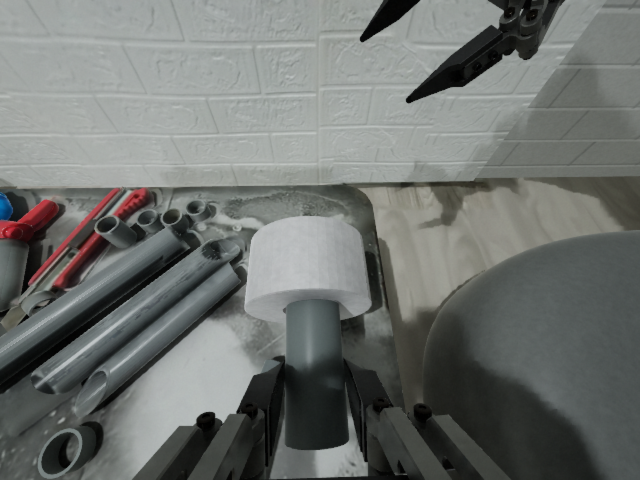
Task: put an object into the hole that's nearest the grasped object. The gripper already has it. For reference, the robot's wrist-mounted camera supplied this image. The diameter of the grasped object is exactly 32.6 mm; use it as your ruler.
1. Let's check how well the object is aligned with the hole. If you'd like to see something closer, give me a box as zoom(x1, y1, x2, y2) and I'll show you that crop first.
zoom(200, 220, 460, 480)
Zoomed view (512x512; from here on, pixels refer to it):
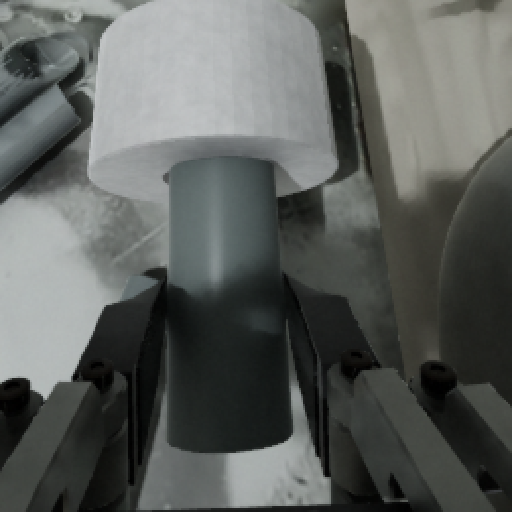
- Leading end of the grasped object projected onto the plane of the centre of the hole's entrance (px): (221, 164)
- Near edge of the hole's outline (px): (213, 162)
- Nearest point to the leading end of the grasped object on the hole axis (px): (214, 181)
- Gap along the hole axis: 1.3 mm
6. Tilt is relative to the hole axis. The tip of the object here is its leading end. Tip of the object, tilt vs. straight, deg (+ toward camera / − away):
3°
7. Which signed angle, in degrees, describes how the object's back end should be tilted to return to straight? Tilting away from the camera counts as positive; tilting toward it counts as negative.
-3°
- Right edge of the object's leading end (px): (273, 166)
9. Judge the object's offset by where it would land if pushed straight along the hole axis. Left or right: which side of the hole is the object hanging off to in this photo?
right
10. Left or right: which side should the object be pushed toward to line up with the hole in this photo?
left
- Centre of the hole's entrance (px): (214, 177)
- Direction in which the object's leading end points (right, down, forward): [-0.04, -0.90, 0.44]
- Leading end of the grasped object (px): (222, 168)
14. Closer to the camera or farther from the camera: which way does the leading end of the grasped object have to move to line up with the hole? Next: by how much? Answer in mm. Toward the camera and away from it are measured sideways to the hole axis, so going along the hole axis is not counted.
Hard to tell from this view: probably between 8.0 mm farther and 19.0 mm farther. I'd look again from closer, or from another side.
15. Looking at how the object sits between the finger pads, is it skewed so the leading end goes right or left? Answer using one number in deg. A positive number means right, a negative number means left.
-1
